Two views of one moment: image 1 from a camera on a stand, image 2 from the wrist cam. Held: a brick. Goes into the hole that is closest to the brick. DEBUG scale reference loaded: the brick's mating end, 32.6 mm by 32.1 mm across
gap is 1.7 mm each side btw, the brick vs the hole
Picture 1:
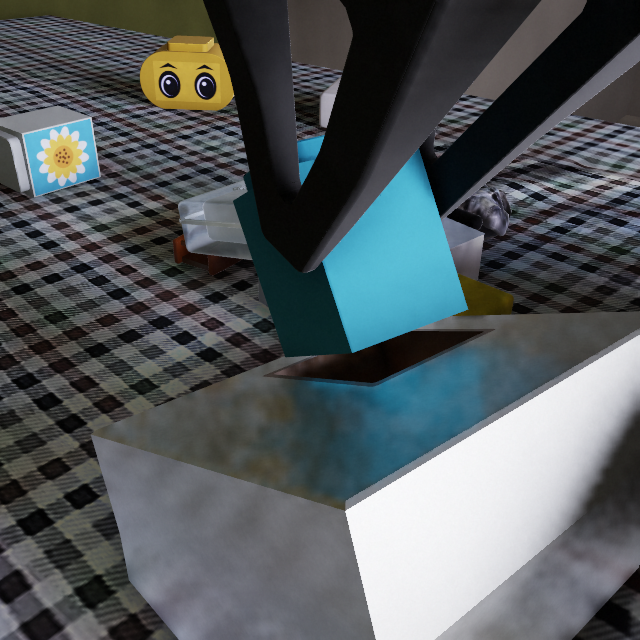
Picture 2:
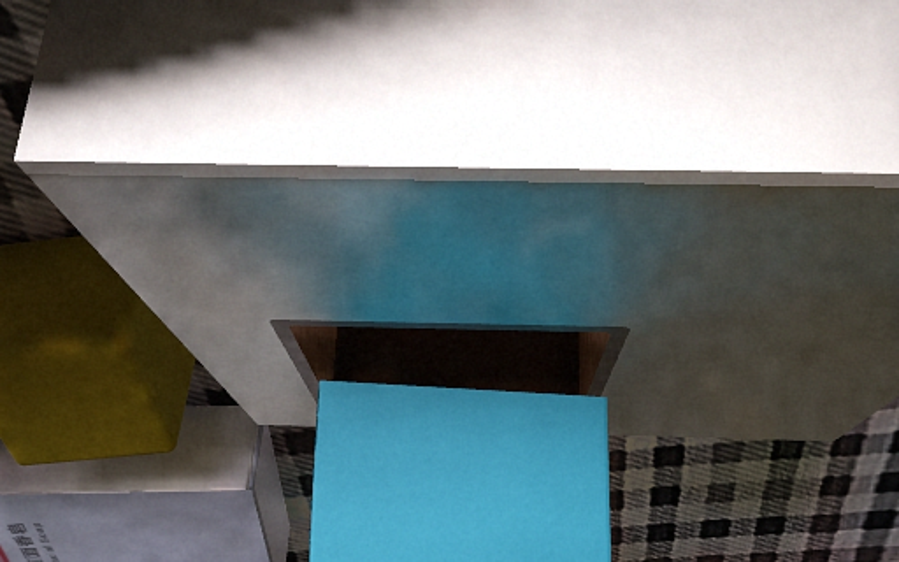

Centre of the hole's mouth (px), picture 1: [376, 353]
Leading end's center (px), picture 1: [373, 335]
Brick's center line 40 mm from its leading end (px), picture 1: [322, 164]
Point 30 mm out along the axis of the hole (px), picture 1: [348, 223]
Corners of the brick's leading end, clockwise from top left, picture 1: [282, 359], [389, 319], [471, 308], [352, 355]
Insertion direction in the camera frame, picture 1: [0.22, 0.96, 0.16]
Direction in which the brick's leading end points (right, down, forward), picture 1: [0.29, 0.95, 0.07]
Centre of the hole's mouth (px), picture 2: [451, 375]
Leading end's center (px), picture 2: [448, 407]
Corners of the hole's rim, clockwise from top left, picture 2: [283, 324], [610, 332], [582, 414], [332, 407]
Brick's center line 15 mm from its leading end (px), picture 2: [444, 532]
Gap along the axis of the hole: 4 mm
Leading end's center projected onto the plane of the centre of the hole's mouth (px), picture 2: [449, 375]
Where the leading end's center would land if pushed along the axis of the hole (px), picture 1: [377, 352]

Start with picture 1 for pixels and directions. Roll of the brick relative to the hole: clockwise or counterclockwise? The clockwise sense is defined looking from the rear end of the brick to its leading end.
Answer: Clockwise

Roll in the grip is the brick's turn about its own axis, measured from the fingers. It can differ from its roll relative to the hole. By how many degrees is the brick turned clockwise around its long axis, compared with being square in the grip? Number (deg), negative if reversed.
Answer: 6.6

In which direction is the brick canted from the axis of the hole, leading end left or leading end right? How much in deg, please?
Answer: Right, 4.3°

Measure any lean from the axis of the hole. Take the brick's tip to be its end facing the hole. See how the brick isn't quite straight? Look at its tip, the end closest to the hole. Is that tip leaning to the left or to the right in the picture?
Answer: Right

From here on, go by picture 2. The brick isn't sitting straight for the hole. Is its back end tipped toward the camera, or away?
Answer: Away

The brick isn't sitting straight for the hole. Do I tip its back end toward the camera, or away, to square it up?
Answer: Toward
